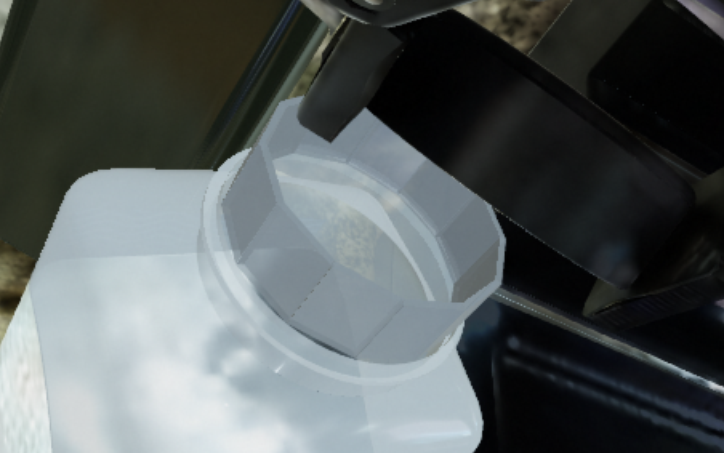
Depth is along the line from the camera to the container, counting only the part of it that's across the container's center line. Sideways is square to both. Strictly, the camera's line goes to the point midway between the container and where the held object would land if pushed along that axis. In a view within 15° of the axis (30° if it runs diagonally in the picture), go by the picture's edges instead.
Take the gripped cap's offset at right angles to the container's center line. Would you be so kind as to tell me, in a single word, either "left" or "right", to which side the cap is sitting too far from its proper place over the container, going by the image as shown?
right
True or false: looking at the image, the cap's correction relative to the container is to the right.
False
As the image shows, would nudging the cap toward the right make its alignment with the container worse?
Yes
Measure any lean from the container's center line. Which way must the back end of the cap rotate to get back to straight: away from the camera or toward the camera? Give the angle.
Toward the camera, 27.7°
